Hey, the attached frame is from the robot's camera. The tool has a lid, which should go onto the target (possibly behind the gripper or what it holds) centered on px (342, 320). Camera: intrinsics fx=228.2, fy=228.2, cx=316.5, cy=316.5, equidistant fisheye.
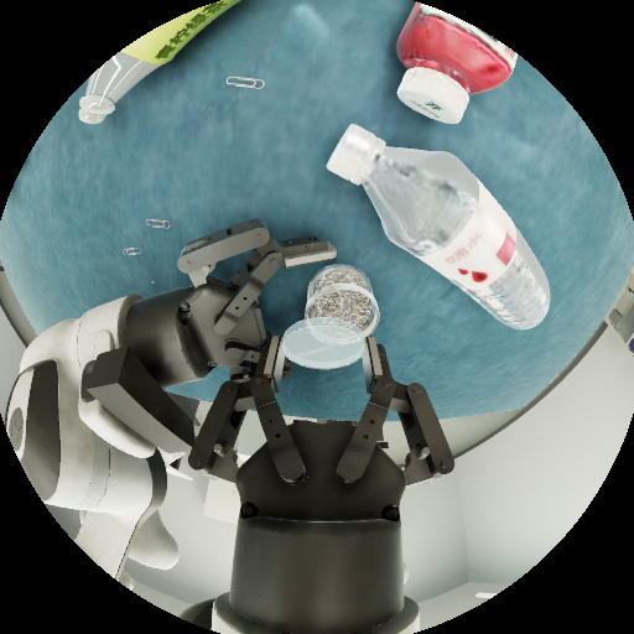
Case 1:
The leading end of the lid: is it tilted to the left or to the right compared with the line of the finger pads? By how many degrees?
Unclear from this view: somewhere between 8° left and 23° right. I'd look again from closer, or from another side.
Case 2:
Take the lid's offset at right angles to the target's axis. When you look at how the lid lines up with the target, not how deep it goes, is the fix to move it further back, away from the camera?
No
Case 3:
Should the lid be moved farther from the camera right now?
No
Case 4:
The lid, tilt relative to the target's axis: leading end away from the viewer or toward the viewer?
Toward
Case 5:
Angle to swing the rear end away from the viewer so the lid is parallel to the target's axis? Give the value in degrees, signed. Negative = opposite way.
-10
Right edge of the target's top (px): [379, 319]
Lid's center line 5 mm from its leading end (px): [323, 348]
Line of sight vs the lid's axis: 57°
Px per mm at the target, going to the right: 1.3
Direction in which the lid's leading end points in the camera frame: [0.03, -0.77, 0.64]
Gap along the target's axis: 12.6 mm
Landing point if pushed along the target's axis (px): [323, 331]
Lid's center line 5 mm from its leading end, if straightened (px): [323, 347]
